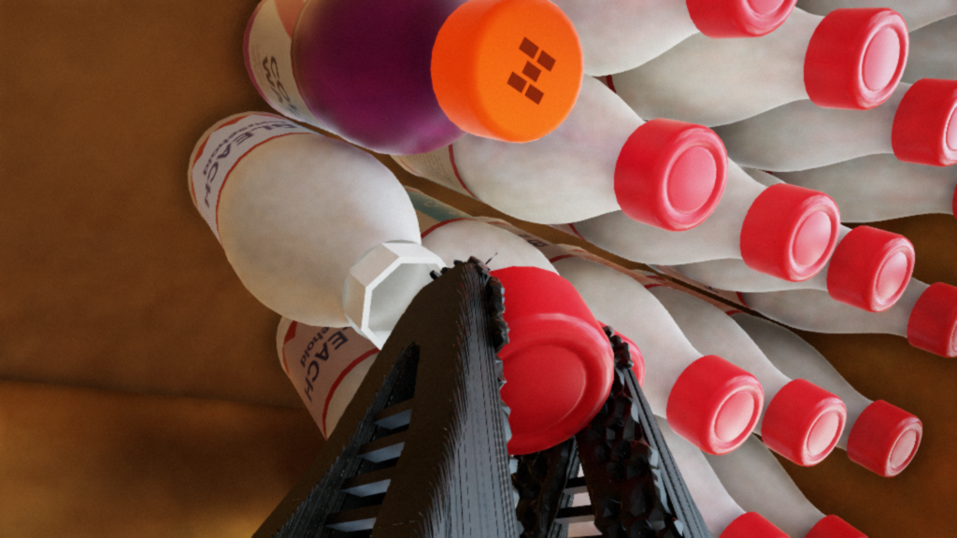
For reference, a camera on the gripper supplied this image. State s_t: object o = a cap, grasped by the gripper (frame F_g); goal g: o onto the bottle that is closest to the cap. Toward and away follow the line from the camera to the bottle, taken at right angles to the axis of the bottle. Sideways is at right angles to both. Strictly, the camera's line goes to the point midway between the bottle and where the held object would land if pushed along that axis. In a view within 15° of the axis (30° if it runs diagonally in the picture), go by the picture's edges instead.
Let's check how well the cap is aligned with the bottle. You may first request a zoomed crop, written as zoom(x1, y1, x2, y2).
zoom(320, 140, 670, 490)
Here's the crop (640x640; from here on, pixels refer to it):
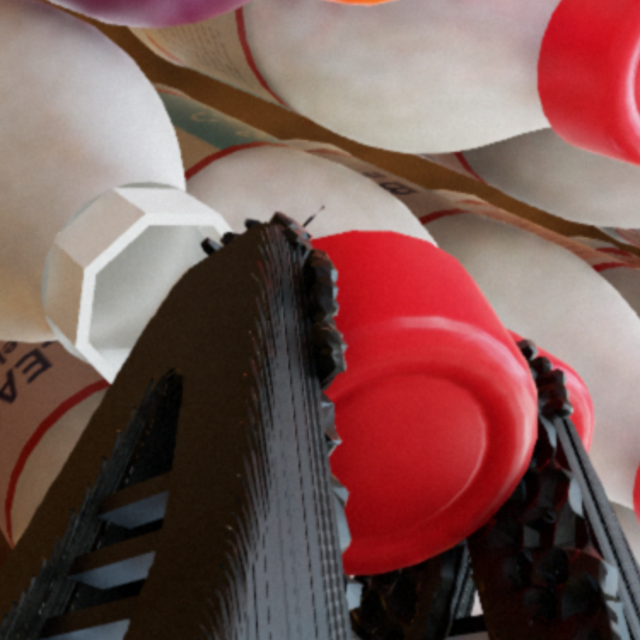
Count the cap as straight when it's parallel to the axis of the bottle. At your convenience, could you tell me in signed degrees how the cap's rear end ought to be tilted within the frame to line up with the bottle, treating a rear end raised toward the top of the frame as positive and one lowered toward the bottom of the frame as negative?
+18°
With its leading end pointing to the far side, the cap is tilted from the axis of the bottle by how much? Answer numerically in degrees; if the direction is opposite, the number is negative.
3
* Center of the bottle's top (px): (171, 305)
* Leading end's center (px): (344, 363)
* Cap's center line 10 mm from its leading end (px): (375, 429)
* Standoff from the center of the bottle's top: 31.1 mm
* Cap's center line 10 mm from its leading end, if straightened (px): (404, 406)
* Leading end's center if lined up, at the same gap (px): (304, 416)
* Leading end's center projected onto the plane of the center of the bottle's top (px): (204, 262)
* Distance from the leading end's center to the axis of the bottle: 6.3 mm
